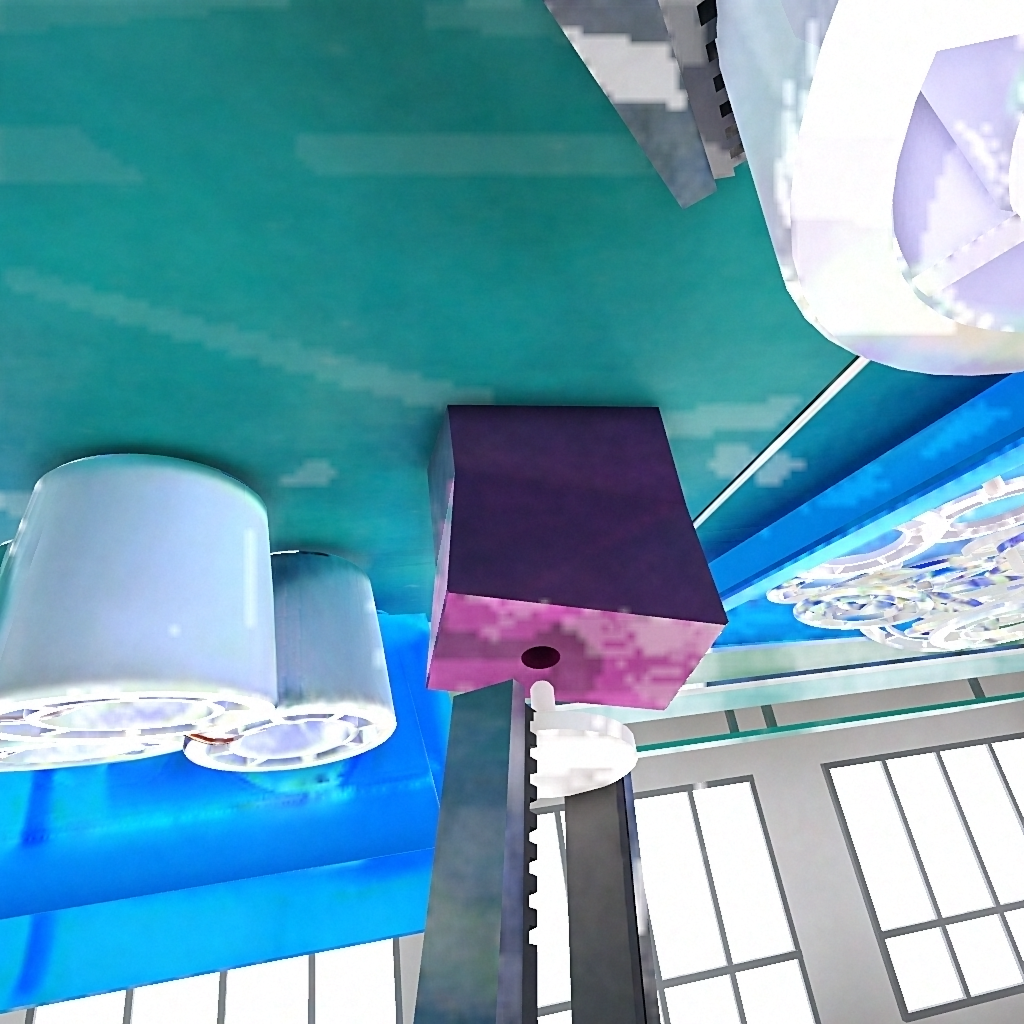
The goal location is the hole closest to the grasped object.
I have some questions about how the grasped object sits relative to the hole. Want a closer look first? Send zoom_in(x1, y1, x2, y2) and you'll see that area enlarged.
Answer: zoom_in(400, 590, 620, 810)
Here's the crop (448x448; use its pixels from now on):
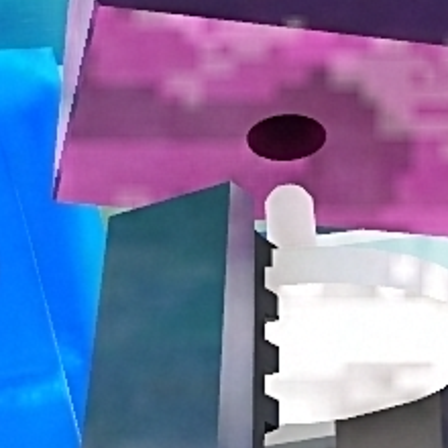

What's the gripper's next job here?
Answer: Swing the grasped object's rear end 5° to the near side, pivoting on its leading end. Shift the grasped object 7.8 mm to the near side. Then guide it straight in.

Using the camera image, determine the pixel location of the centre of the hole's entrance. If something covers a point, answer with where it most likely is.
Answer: (286, 138)

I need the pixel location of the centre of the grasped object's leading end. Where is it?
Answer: (288, 192)

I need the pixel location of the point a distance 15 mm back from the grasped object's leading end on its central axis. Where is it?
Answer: (300, 347)

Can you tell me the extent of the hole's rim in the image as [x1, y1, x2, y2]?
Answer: [246, 114, 326, 160]

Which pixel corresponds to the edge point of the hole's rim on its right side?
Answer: (326, 135)

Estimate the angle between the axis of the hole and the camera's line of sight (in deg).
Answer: 56°

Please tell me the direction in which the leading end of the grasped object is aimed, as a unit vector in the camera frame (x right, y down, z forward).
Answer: [-0.04, -0.73, 0.68]

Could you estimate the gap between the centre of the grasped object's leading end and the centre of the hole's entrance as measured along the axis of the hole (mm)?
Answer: 0.9 mm

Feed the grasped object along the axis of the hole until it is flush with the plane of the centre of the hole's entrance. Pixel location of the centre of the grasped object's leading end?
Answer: (287, 183)

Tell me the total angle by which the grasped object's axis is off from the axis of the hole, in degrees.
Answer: 5°
